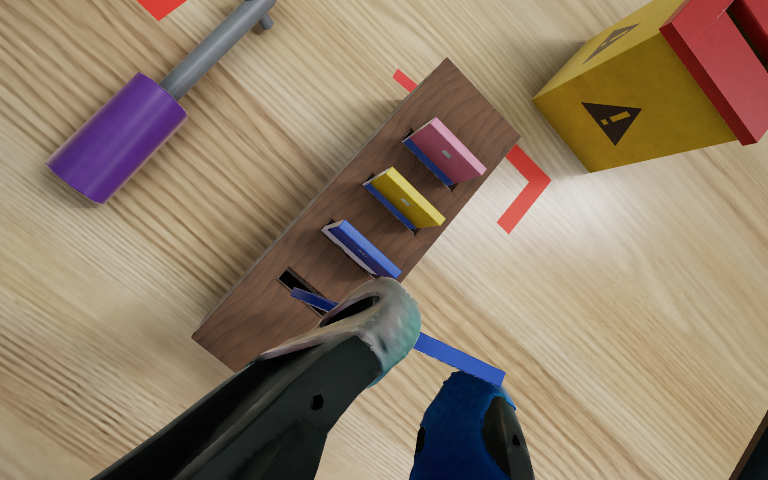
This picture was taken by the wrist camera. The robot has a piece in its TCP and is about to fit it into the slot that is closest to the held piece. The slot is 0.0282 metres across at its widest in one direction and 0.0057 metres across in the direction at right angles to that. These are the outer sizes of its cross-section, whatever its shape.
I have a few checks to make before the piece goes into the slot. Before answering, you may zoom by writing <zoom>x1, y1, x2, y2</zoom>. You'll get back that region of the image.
<zoom>180, 200, 450, 470</zoom>
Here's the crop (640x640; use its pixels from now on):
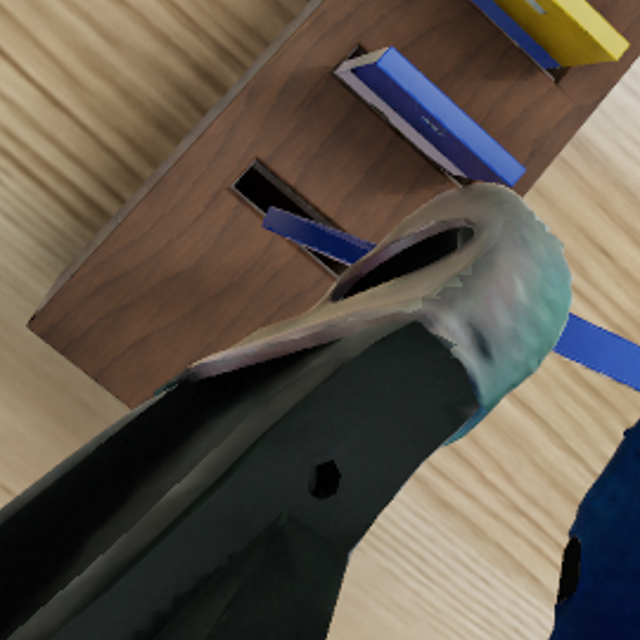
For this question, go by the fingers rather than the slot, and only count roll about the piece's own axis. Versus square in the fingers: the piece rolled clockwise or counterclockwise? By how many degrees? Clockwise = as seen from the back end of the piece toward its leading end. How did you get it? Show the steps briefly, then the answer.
Across its leading end, its midline runs from [337, 261] to [346, 240]
Square in the fingers, that would run from [335, 259] to [348, 242]
So it's rolled about 15° counterclockwise
=> 15° counterclockwise
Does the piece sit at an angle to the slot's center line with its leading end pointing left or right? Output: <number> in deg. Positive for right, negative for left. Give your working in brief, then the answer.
Leading end at [342, 250]
50 mm back along its center line: [513, 319]
If it were straight, that would be at [419, 307]
The difference has a component of 97.7 px right
At about 9.29 px/mm, that's 97.7 / 9.29 = 10.5 mm
Its back end leans asin(10.5 / 50) = 12° that way, so its leading end points left
=> -12
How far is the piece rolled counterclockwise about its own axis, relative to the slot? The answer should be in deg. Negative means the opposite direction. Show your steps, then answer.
Across its leading end, its midline runs from [337, 261] to [346, 240]
Matched to the slot, that would run from [335, 259] to [349, 242]
So it's rolled about 16° counterclockwise
=> +16
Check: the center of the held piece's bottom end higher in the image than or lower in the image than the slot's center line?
lower
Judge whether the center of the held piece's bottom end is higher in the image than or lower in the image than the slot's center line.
lower
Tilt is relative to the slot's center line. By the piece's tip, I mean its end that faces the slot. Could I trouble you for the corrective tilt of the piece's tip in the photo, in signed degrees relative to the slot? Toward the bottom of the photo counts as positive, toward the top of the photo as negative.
+2°
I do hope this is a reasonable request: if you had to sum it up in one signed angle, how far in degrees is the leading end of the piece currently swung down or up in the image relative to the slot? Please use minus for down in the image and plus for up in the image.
+2°
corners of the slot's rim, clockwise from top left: [256, 156], [393, 275], [367, 306], [227, 188]
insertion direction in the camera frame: [-0.28, 0.02, 0.96]
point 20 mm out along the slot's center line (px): [331, 246]
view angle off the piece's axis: 23°
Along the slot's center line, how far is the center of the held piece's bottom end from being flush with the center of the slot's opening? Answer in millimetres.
Unclear when looking along the axis: about 2 to 21 mm. A side view would help.
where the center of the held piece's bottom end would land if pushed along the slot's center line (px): [328, 241]
